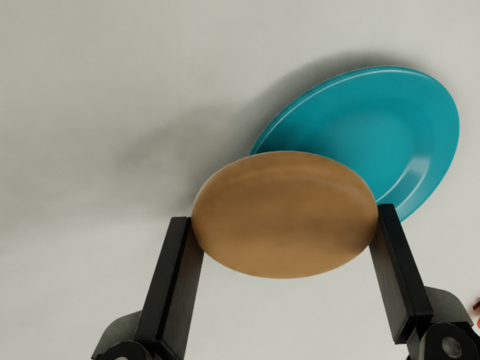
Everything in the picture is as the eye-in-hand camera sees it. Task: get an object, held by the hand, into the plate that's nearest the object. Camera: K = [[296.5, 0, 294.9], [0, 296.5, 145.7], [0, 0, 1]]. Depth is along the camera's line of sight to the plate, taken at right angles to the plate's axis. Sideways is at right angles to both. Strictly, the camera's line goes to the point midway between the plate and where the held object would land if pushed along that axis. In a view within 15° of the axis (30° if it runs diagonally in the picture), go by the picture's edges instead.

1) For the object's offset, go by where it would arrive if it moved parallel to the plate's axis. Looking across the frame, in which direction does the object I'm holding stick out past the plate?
To the left.
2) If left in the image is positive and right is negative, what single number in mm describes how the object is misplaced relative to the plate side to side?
+31.9 mm
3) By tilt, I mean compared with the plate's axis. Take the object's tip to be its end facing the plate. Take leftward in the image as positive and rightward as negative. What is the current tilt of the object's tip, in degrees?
-15°
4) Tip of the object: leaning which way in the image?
Right
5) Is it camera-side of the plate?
Yes.
